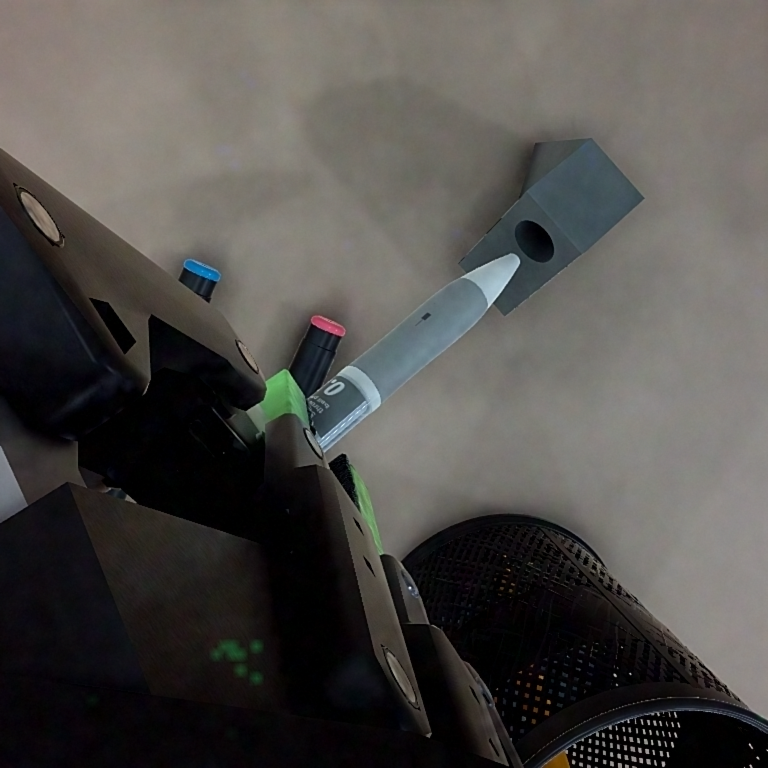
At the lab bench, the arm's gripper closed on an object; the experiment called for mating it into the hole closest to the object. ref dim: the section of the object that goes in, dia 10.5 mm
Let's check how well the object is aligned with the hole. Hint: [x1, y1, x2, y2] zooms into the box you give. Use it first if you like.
[380, 190, 590, 400]
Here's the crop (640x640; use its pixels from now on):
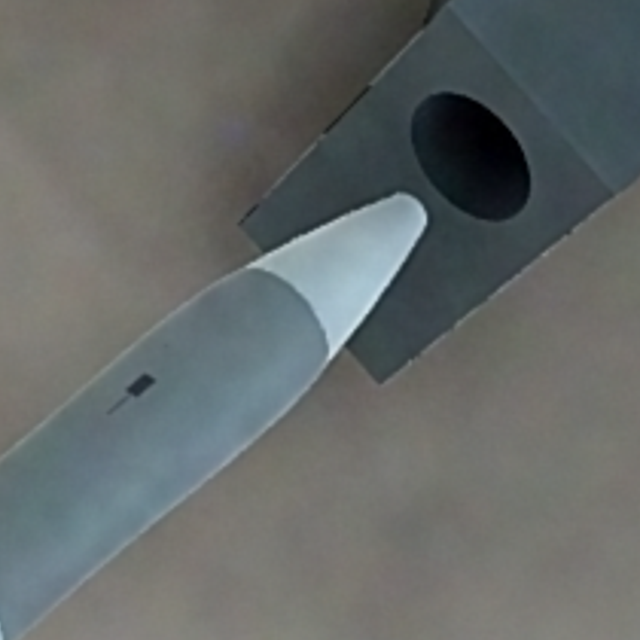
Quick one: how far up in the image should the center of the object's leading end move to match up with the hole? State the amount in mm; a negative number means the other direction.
0.2
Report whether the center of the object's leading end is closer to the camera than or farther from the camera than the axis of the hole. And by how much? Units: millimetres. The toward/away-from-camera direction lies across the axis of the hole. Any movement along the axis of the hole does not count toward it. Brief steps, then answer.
Leading end at [410, 210], hole at [469, 157]
Gap along the axis ≈ 5.1 mm
Pushed straight in, it lands at [452, 175]
Its miss has a component of 25.0 px farther from the camera
Scale that way ≈ 8.24 px/mm
Offset = 25.0 / 8.24 = 3.0 mm
Answer: Farther, 3.0 mm
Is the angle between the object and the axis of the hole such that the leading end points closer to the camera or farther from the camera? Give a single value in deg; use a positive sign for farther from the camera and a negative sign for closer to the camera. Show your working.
If it were straight, the object would be seen about 53° from end-on
It's seen about 54° from end-on
Its tail end leans 54 - 53 = 1° farther from the camera, so its leading end points closer to the camera
Answer: -1
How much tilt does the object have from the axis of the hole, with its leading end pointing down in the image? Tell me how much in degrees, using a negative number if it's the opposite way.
1
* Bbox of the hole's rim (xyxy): [410, 92, 530, 221]
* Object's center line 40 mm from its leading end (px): [51, 512]
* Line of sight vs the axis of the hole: 52°
